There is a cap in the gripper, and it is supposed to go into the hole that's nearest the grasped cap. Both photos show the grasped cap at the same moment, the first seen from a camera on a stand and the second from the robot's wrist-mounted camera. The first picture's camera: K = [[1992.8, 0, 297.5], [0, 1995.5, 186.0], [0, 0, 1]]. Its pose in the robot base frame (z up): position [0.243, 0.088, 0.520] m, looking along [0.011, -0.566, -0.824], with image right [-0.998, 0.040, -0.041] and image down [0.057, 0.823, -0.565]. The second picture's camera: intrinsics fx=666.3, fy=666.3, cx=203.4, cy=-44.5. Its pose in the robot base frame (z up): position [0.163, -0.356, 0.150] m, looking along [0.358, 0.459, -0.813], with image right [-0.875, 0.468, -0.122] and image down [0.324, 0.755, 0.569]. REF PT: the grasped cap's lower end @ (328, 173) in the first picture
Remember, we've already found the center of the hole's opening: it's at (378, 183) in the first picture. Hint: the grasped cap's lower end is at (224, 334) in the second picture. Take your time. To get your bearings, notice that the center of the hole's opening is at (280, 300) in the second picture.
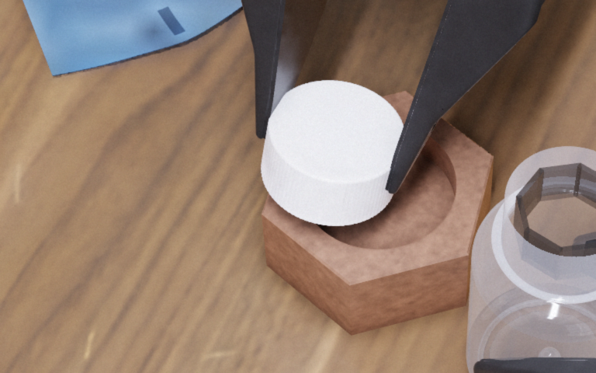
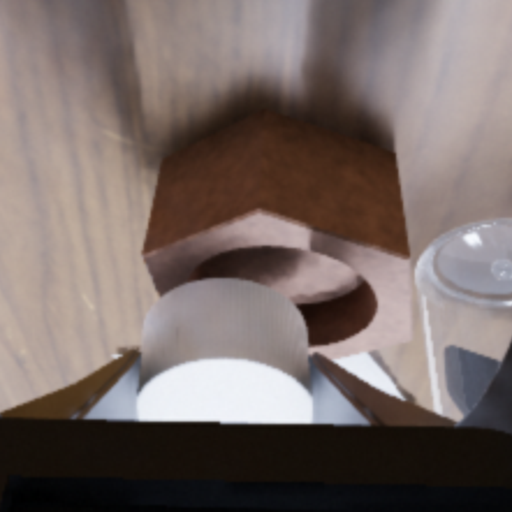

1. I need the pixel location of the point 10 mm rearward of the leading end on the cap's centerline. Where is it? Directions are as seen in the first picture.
(333, 149)
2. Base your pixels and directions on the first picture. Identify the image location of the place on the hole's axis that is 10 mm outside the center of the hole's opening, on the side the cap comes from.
(378, 162)
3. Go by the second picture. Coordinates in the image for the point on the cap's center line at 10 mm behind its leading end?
(224, 378)
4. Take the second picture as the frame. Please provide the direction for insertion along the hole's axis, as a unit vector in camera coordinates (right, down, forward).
[0.12, -0.57, 0.81]
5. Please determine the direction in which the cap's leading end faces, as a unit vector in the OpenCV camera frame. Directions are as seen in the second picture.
[0.03, -0.43, 0.90]
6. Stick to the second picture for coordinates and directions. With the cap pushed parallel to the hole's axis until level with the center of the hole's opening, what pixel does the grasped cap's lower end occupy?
(226, 308)
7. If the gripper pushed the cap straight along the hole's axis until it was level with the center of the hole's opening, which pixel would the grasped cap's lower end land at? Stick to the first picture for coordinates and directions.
(329, 186)
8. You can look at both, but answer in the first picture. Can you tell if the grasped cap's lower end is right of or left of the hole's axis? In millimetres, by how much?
13.5 mm left
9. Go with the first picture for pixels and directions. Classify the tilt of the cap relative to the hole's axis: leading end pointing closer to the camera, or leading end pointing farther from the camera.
Closer
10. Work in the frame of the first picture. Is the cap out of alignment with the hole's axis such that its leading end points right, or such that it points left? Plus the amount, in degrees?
9.2° left
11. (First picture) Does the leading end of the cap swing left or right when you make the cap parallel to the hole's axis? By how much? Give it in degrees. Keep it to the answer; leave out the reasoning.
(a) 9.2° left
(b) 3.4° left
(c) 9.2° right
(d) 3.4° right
c
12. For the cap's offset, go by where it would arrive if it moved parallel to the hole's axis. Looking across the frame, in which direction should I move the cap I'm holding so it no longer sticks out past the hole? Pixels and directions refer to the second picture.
To the right.
